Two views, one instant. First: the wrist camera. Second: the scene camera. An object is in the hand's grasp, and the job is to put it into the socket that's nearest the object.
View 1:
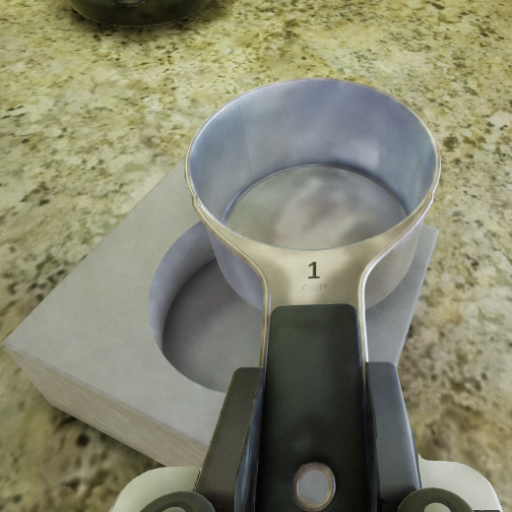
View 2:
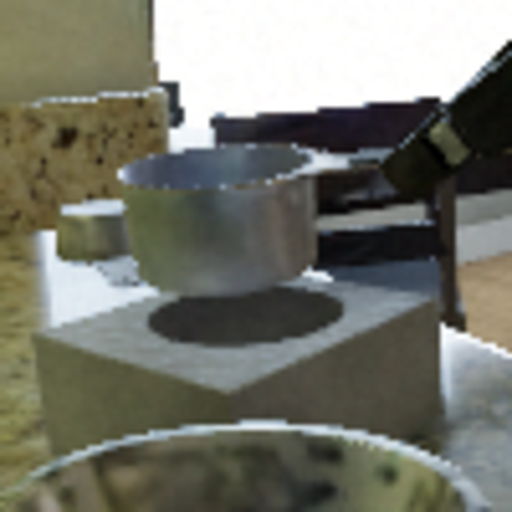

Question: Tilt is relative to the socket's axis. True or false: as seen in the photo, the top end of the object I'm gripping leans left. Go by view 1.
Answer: True
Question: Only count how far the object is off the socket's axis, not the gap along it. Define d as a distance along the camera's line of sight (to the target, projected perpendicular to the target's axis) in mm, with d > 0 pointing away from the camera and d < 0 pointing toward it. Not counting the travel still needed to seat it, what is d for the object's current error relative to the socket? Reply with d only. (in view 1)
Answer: 14.1
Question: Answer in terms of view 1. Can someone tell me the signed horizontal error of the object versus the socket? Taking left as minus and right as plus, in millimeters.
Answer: +22.5 mm
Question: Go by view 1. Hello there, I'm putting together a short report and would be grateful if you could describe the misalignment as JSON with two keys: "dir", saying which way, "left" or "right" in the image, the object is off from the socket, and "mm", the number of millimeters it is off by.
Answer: {"dir": "right", "mm": 22.5}
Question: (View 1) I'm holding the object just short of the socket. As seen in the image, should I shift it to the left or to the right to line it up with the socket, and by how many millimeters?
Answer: To the left, 22.5 mm
